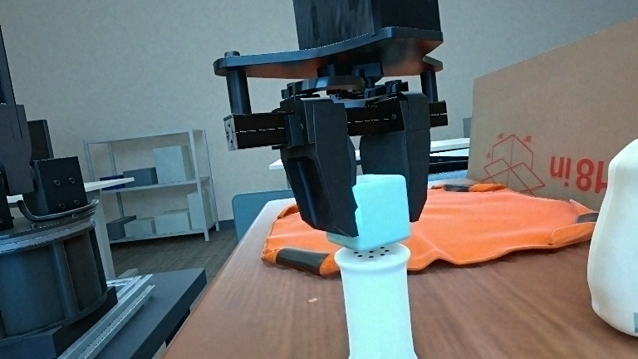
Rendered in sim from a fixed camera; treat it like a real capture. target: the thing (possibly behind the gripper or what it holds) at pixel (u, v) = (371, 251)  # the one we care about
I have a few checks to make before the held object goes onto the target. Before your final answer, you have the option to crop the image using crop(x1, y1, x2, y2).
crop(290, 130, 430, 270)
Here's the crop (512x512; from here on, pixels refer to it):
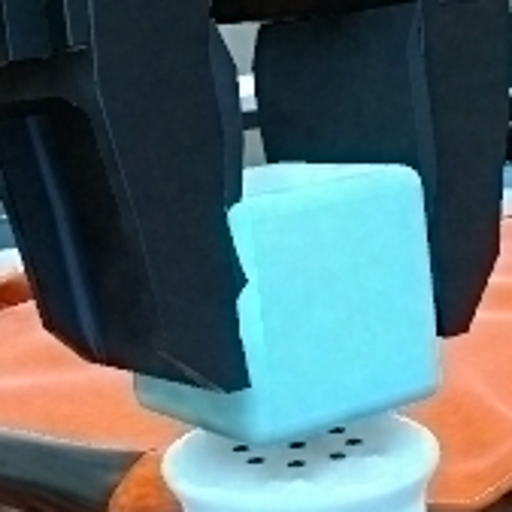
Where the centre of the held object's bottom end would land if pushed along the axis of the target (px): (288, 440)
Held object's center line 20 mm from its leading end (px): (264, 223)
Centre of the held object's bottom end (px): (284, 405)
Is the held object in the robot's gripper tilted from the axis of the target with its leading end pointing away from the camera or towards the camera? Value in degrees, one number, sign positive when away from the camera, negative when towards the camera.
-0.8
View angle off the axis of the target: 71.6°
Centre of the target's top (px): (297, 445)
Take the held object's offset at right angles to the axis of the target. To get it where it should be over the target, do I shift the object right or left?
right
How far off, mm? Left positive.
1 mm
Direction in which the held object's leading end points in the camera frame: [0.12, 0.99, 0.10]
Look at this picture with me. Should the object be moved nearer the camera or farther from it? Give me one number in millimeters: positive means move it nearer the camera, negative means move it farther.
+2 mm
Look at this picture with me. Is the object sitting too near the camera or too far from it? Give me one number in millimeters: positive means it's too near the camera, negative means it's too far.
-2 mm
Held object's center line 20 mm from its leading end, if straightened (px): (266, 224)
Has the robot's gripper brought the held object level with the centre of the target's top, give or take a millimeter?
No
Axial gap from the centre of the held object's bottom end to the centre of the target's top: 4 mm
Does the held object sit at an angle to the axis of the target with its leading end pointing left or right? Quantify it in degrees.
Right, 0.4°
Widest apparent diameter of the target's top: 278 px
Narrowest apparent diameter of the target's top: 89 px
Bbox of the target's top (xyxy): [161, 403, 439, 494]
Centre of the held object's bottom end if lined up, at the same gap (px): (293, 409)
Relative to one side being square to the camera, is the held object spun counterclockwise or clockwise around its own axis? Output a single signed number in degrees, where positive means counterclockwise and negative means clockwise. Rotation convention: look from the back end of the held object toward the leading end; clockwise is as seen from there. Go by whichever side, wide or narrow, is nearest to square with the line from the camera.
34.5
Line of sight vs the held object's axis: 74.1°
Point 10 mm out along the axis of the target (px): (287, 354)
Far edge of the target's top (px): (292, 404)
